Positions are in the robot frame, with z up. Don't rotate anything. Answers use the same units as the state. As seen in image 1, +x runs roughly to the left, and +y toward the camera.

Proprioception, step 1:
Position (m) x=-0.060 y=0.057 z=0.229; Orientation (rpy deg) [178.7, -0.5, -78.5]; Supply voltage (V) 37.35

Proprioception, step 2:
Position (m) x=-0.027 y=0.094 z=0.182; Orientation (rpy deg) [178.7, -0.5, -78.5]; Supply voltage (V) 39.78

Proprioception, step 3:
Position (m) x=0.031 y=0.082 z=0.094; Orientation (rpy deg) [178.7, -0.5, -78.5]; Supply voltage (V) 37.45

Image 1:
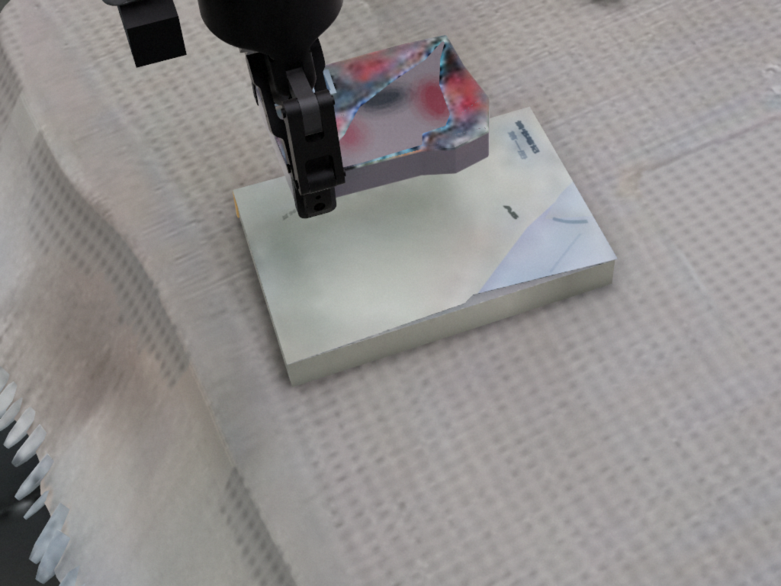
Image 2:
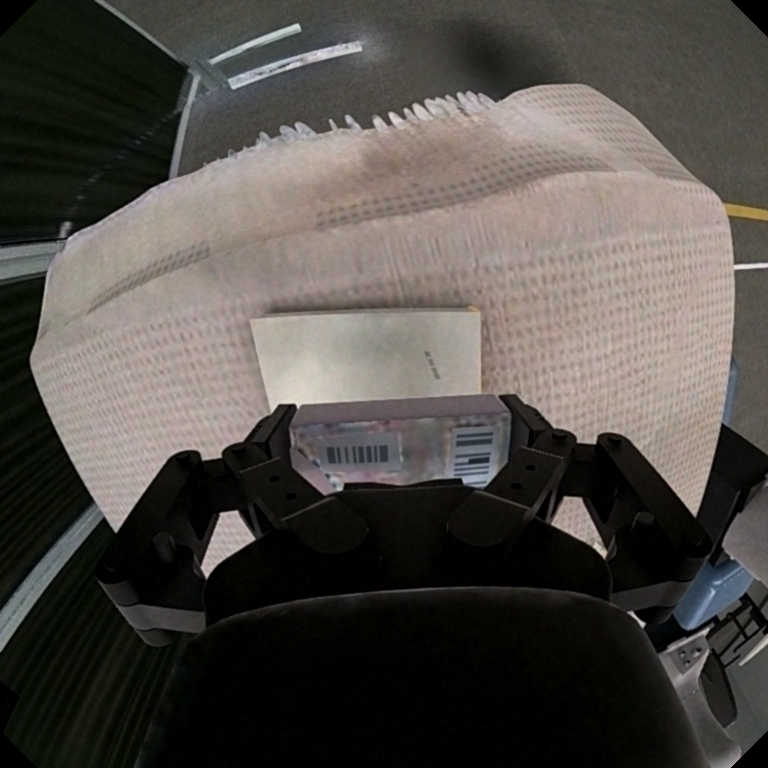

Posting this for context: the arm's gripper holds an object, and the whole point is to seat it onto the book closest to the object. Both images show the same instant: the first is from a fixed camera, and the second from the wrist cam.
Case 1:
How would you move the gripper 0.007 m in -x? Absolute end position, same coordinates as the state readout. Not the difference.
x=0.024 y=0.082 z=0.094
